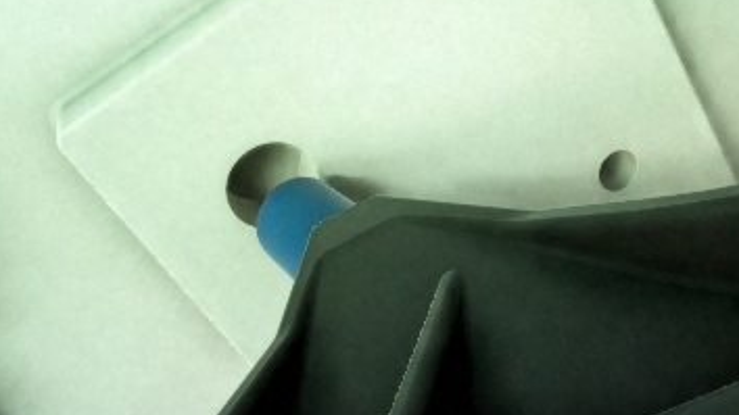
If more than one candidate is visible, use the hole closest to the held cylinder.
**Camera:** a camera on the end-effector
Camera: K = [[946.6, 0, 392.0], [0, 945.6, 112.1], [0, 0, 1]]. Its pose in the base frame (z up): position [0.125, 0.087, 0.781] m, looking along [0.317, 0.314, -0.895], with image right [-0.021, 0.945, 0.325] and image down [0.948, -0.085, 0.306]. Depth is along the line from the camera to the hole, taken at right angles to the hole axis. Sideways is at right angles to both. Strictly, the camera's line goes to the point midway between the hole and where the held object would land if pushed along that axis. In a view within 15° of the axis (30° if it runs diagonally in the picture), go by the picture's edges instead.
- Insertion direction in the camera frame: [-0.32, -0.31, 0.89]

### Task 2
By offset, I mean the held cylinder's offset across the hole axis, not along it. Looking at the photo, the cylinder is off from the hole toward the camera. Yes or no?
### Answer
No

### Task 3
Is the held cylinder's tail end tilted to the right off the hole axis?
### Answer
Yes

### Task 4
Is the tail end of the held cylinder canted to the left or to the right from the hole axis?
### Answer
Right
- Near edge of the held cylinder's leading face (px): (277, 184)
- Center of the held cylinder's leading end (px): (298, 220)

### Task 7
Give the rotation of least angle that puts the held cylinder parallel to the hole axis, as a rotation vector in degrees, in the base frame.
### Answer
[7, 6, 0]

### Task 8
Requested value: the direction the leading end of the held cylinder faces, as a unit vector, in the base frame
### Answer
[0.10, -0.13, -0.99]
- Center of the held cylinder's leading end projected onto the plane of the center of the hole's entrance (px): (286, 200)
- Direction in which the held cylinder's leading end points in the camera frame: [-0.45, -0.19, 0.87]
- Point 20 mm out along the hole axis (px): (299, 232)

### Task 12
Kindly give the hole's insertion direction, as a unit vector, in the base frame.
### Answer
[0.00, 0.00, -1.00]
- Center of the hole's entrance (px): (273, 186)
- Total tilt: 10 deg
